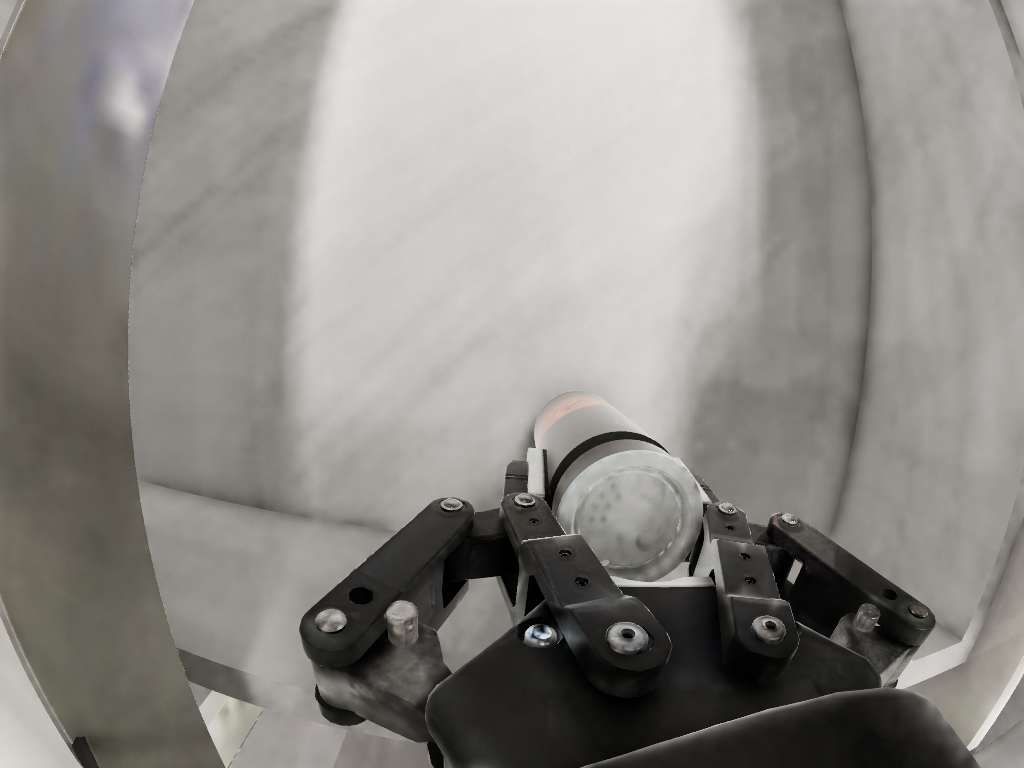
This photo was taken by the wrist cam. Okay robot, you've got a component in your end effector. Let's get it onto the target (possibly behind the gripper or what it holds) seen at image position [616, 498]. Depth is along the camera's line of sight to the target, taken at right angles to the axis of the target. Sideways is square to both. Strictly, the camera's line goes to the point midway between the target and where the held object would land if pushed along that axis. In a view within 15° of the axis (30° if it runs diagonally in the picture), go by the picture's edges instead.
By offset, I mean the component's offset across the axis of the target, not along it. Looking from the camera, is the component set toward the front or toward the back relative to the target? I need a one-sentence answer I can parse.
It is set toward the back.

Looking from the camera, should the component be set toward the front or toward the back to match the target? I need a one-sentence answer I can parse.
It should be set toward the front.

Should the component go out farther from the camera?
No
